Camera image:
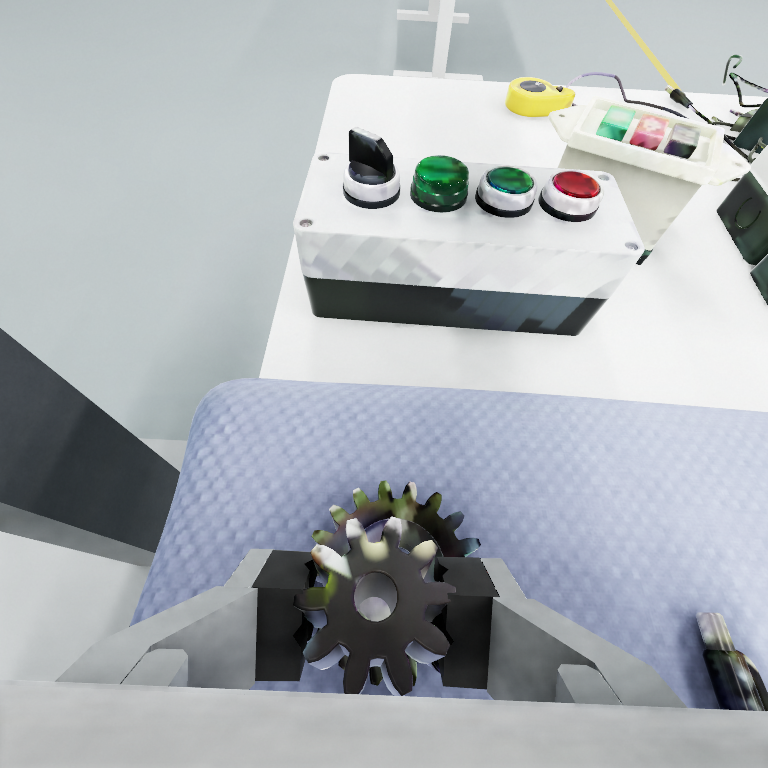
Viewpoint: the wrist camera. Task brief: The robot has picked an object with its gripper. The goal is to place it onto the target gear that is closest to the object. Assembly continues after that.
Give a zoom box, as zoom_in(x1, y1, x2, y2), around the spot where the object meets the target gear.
zoom_in(170, 328, 610, 768)
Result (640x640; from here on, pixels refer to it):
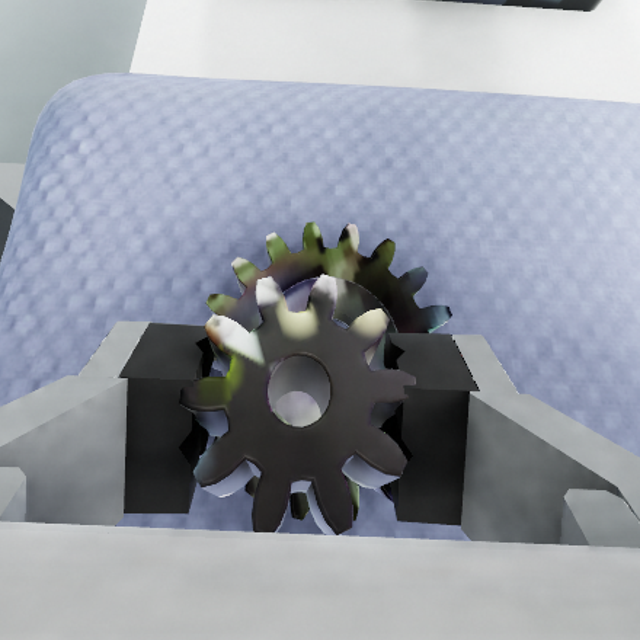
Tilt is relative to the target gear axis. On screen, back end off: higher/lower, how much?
Higher, 7°
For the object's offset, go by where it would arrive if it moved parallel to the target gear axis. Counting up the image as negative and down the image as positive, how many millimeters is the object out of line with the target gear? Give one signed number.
+10.7 mm
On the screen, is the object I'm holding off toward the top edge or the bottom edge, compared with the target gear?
bottom
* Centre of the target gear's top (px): (328, 352)
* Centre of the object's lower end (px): (296, 419)
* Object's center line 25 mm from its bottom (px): (298, 389)
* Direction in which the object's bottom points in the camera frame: [-0.03, 0.62, 0.78]
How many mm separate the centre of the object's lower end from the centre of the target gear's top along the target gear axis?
Hard to tell from nearly end-on: about 3 to 16 mm. A look from the side would help.
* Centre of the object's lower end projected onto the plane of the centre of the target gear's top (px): (295, 420)
